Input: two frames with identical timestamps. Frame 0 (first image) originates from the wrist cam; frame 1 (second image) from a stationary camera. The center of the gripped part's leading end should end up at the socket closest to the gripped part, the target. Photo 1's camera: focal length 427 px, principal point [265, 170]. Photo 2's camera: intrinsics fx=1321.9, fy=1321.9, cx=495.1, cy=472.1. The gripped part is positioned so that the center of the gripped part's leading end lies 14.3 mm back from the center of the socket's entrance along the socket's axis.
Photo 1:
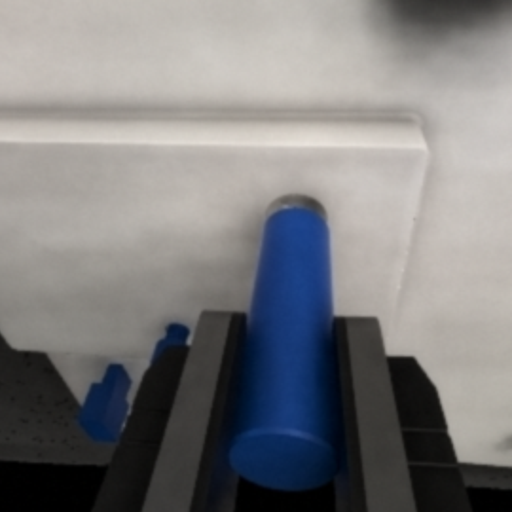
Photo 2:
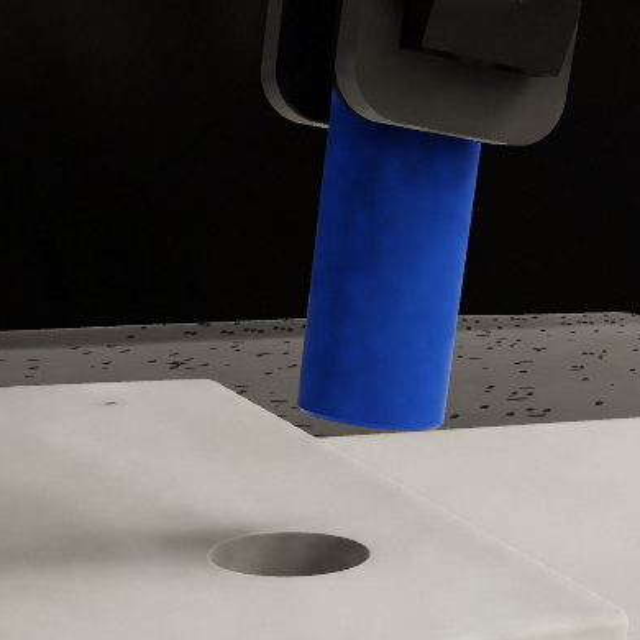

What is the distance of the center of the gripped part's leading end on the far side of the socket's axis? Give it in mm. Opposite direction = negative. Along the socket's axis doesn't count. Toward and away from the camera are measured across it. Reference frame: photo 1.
-8.7

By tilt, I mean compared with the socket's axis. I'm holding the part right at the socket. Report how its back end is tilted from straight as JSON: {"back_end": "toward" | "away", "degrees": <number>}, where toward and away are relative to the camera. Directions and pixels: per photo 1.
{"back_end": "toward", "degrees": 7}
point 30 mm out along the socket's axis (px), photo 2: [289, 269]
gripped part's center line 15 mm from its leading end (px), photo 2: [387, 277]
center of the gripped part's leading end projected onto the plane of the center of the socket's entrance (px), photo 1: [298, 194]
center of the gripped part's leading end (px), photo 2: [369, 417]

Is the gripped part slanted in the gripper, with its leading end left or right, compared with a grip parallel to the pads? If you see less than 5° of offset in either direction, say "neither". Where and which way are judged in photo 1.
neither
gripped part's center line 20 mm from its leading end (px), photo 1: [292, 299]
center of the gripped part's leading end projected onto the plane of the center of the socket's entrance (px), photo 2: [368, 546]
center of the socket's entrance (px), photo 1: [295, 218]
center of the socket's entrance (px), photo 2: [289, 552]

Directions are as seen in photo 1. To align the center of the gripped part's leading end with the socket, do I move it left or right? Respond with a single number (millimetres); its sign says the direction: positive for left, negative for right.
0.3

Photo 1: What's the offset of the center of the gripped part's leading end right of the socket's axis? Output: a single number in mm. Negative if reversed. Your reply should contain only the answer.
0.3
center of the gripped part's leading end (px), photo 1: [296, 233]
